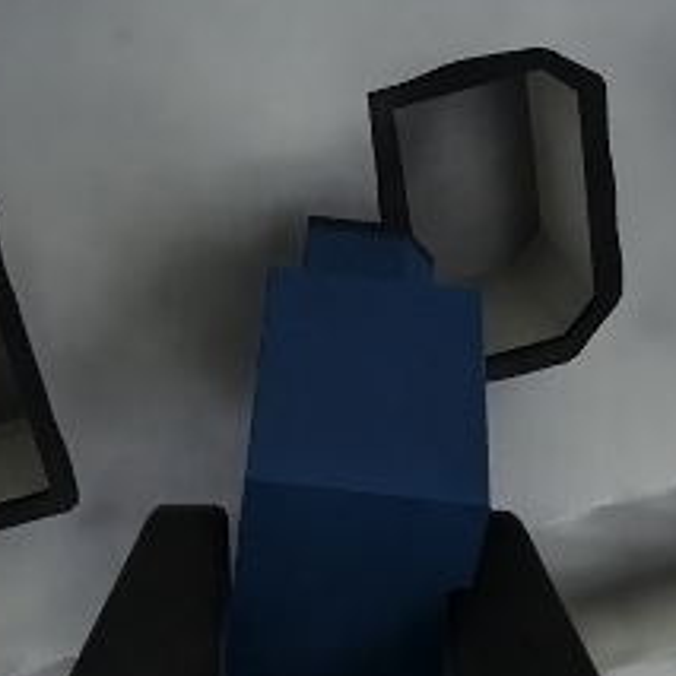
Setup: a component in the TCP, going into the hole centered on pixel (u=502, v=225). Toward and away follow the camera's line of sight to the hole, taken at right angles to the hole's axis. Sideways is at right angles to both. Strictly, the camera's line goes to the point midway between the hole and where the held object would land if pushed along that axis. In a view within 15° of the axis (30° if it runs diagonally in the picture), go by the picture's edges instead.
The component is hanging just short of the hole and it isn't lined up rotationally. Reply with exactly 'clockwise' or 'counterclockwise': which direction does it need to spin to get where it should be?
counterclockwise
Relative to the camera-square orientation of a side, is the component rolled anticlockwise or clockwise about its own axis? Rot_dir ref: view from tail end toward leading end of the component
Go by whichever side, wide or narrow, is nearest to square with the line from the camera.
clockwise
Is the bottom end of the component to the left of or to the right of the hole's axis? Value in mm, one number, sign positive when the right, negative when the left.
-11.3
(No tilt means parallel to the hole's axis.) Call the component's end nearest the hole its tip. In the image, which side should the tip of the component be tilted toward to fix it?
Left
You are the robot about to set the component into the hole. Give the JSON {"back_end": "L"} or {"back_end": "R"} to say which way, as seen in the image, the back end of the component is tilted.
{"back_end": "L"}
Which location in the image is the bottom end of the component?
(356, 331)
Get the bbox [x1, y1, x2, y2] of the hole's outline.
[392, 56, 602, 378]
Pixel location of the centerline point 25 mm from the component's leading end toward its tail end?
(342, 616)
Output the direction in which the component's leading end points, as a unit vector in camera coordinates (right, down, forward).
[0.09, -0.68, 0.72]
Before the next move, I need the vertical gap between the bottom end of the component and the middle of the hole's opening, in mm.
3.1 mm
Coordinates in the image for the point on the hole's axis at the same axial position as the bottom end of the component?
(518, 247)
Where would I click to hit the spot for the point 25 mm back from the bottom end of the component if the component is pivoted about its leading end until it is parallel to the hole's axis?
(477, 561)
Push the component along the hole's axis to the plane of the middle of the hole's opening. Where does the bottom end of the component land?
(343, 308)
